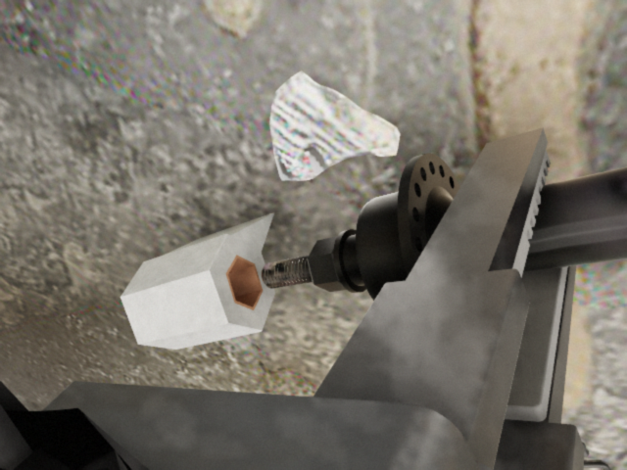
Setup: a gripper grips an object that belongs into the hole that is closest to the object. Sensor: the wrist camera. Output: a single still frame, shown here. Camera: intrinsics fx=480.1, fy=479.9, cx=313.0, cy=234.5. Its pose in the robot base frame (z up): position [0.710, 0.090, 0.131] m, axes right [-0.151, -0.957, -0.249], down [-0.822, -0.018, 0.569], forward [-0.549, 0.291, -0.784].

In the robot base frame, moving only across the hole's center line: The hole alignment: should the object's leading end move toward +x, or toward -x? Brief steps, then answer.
Move toward the bottom of the picture ≈ 0.1 mm, along [-0.80, -0.29, 0.53]
Move away from the viewer ≈ -3.1 mm, along [-0.50, -0.18, -0.85]
x: 0.1 × -0.8 + -3.1 × -0.5 = 1.5 mm
Final answer: +x

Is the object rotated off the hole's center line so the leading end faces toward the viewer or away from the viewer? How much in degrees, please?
away, 7°

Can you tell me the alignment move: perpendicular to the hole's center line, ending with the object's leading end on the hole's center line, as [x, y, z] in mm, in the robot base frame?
[1.5, 0.5, 2.7]

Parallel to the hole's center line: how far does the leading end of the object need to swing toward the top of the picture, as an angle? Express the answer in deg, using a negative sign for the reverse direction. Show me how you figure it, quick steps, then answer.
Leading end at (268, 275)
50 mm back along its center line: (428, 247)
If it were straight, that would be at (432, 230)
The difference has a component of 14.9 px toward the bottom of the picture
At about 4.18 px/mm, that's 14.9 / 4.18 = 3.6 mm
Its rear end leans asin(3.6 / 50) = 4° that way, so its leading end points toward the top of the picture
Final answer: -4

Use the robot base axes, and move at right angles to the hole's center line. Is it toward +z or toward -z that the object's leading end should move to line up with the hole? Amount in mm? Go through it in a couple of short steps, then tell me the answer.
Move toward the bottom of the picture ≈ 0.1 mm, along [-0.80, -0.29, 0.53]
Move away from the viewer ≈ -3.1 mm, along [-0.50, -0.18, -0.85]
z: 0.1 × 0.53 + -3.1 × -0.85 = 2.7 mm
Final answer: +z, 2.7 mm

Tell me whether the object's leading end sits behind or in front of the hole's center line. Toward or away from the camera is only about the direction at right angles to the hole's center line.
behind

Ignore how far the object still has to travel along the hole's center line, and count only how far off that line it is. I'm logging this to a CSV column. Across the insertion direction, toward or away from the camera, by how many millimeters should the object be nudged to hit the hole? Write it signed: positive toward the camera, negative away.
3.1

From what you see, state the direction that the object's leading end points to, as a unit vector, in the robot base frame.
[-0.34, 0.93, -0.14]

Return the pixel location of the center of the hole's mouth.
(245, 282)

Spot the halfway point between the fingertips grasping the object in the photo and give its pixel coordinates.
(532, 195)

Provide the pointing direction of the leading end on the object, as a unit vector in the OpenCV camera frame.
[-0.80, 0.18, 0.57]

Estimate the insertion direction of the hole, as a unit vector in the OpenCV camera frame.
[-0.85, 0.26, 0.46]

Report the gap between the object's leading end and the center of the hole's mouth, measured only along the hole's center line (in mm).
6.4 mm

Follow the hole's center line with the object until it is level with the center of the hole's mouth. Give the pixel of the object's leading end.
(251, 280)

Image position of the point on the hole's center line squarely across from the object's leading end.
(262, 277)
